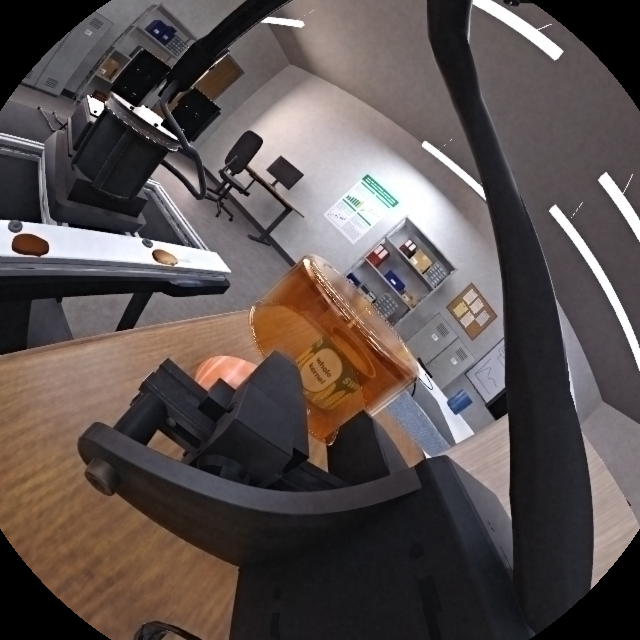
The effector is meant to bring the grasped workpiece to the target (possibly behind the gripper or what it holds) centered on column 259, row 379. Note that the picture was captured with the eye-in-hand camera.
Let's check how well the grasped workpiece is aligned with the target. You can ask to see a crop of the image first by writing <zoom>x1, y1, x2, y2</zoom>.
<zoom>200, 250, 420, 470</zoom>
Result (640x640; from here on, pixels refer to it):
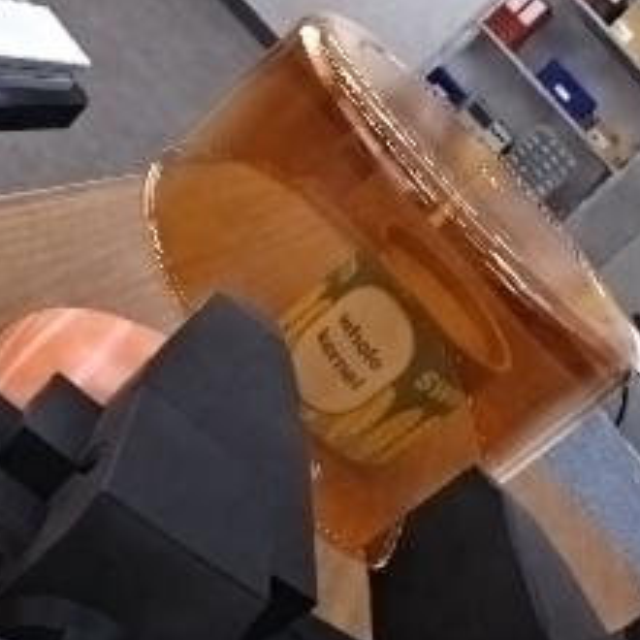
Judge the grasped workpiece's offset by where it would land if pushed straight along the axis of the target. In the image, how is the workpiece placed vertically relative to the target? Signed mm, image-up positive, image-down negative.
-11.9 mm
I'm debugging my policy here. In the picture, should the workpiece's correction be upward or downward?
Upward
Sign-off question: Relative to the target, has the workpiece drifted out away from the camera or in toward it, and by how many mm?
In toward the camera, 3.0 mm
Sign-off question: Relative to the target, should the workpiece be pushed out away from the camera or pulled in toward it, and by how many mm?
Out away from the camera, 3.0 mm
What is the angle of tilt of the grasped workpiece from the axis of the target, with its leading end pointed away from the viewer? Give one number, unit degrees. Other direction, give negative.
1.6
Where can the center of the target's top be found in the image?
(174, 375)
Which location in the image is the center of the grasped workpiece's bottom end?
(331, 319)
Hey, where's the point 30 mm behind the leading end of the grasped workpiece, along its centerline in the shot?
(454, 210)
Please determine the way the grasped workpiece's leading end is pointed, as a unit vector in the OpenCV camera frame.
[-0.70, 0.66, 0.28]
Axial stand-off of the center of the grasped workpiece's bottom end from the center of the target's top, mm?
34.8 mm
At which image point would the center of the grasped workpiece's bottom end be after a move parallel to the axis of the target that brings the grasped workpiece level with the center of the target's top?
(207, 425)
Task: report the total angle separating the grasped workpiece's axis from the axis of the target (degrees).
1.7 deg
